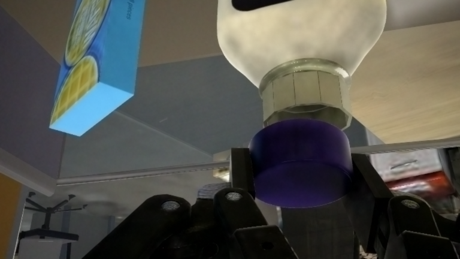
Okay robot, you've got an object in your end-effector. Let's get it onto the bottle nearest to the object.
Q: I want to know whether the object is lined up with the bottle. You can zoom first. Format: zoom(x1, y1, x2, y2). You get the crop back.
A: zoom(210, 69, 400, 259)
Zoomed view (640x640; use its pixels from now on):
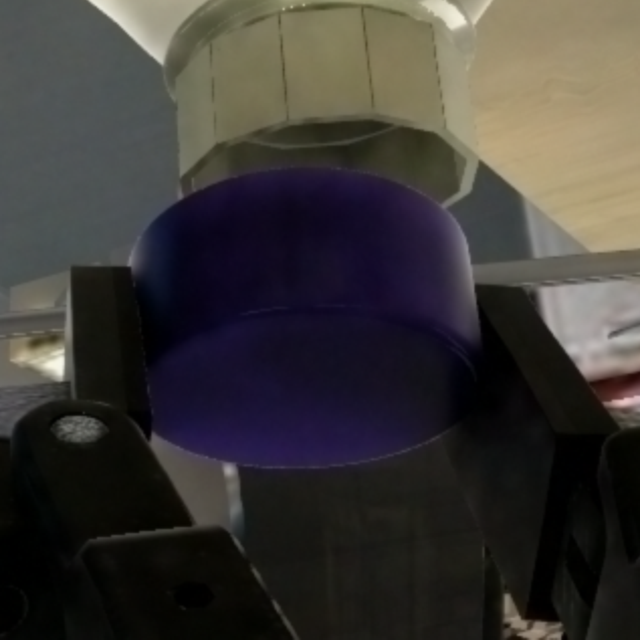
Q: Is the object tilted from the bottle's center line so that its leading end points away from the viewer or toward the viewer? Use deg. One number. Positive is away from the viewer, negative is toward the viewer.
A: 8
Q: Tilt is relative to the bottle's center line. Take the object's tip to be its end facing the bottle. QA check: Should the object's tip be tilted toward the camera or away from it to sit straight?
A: The tip should be tilted 8° toward the camera.
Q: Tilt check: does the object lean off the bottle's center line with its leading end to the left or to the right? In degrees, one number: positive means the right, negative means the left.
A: 0
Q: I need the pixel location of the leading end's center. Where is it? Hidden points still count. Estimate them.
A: (292, 265)
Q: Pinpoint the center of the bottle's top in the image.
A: (327, 186)
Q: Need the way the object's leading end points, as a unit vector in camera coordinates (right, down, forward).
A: [0.02, -0.83, 0.56]
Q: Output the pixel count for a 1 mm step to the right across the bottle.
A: 8.3
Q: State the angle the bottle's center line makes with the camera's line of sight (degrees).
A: 64°
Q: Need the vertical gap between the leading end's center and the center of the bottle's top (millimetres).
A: 10 mm
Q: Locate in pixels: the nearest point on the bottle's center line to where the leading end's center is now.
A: (334, 263)
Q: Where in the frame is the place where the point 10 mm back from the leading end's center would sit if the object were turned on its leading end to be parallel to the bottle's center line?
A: (299, 344)
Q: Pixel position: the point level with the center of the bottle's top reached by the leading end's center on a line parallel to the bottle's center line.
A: (286, 188)
